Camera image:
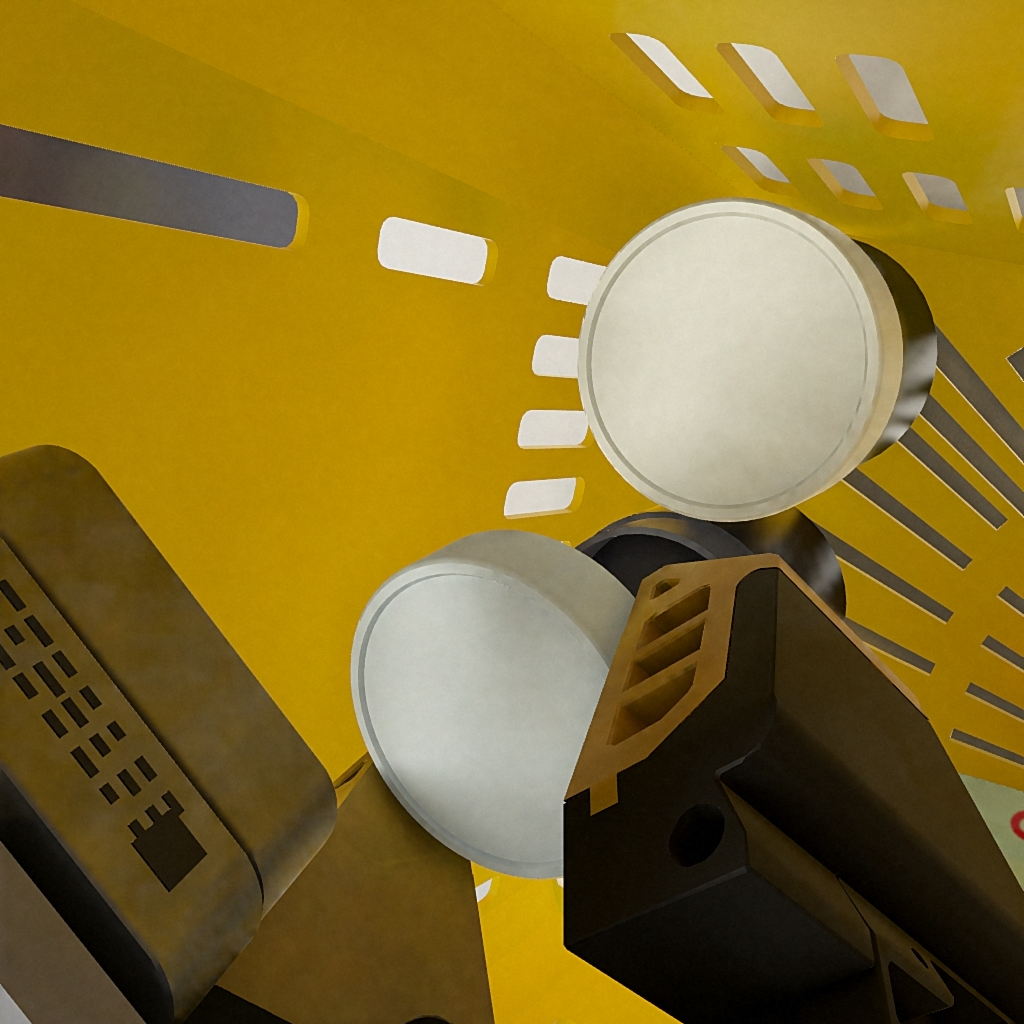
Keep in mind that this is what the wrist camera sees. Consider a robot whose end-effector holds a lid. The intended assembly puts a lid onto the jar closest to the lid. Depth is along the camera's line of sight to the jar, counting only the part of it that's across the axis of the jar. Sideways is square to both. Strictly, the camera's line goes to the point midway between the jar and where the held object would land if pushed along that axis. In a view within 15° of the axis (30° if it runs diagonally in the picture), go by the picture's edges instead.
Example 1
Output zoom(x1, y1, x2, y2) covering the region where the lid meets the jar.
zoom(370, 450, 900, 980)
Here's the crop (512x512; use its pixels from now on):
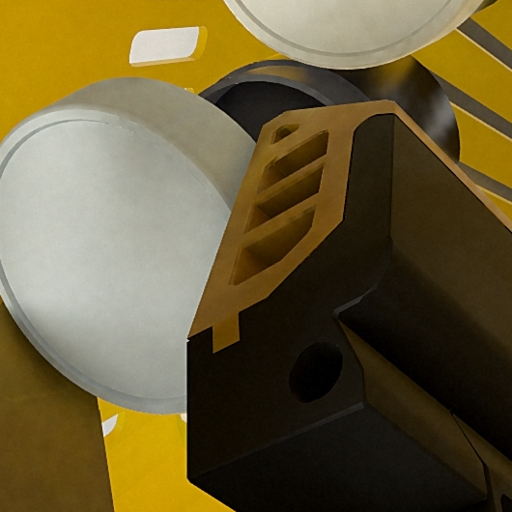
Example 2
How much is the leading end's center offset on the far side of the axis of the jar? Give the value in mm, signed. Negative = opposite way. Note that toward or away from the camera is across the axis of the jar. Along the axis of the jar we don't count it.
2.8
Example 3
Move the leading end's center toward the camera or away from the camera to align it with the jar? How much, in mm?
toward, 2.8 mm
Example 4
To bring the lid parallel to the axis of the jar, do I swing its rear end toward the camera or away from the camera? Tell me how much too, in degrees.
toward, 5°
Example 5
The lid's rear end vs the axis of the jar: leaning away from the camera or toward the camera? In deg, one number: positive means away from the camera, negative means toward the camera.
5
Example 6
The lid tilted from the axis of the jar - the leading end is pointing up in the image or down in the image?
up
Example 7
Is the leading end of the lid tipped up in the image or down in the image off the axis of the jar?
up
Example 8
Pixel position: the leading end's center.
(156, 227)
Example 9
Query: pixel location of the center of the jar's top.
(266, 193)
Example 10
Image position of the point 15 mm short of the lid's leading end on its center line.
(108, 265)
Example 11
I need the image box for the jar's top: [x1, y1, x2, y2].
[161, 74, 385, 310]
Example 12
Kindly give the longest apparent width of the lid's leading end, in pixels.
319 px
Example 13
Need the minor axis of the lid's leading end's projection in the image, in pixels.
240 px
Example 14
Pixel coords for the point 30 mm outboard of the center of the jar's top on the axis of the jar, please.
(193, 239)
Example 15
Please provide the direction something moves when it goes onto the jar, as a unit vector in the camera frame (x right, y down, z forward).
[0.53, -0.15, 0.84]
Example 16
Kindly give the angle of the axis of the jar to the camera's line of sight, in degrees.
30°
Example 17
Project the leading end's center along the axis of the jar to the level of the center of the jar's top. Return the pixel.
(242, 178)
